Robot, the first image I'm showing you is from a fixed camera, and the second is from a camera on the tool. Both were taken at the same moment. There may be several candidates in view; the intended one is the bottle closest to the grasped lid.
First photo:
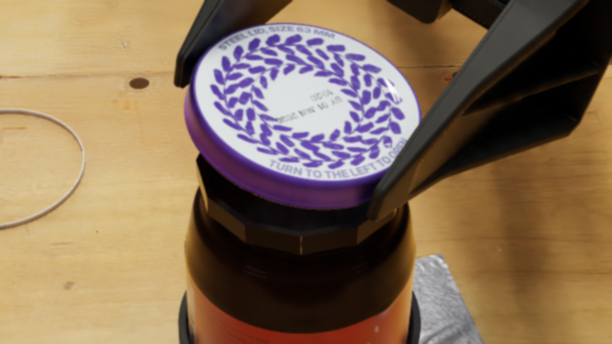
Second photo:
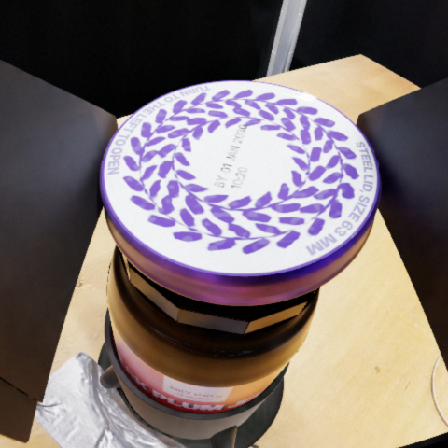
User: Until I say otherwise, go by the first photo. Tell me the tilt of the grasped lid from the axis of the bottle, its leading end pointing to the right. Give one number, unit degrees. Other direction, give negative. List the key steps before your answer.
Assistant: Leading end at (302,121)
10 mm back along its center line: (309,95)
If it were straight, that would be at (303,93)
The difference has a component of 6.3 px to the right
At about 3.65 px/mm, that's 6.3 / 3.65 = 1.7 mm
Its rear end leans asin(1.7 / 10) = 10° that way, so its leading end points to the left
So: -10
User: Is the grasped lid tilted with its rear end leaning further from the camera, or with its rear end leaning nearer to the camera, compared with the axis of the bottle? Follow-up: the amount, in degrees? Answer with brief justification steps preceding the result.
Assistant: Leading end at (302,121)
10 mm back along its center line: (309,95)
If it were straight, that would be at (303,93)
The difference has a component of 1.1 px nearer to the camera
At about 2.29 px/mm, that's 1.1 / 2.29 = 0.5 mm
Its rear end leans asin(0.5 / 10) = 3° that way, so its leading end points further from the camera
So: 3° nearer
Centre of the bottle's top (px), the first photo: (301,161)
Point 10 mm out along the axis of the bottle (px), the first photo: (302,135)
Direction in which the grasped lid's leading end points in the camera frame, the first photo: [-0.19, 0.69, 0.70]
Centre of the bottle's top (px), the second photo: (229,220)
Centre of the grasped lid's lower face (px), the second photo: (240,180)
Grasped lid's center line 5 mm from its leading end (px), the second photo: (240,165)
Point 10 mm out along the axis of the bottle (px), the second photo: (236,194)
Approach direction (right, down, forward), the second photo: [-0.19, 0.79, 0.57]
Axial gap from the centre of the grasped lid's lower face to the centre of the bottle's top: 14.9 mm
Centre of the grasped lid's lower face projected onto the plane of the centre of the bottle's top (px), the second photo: (229,220)
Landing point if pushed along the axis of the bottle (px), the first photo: (301,161)
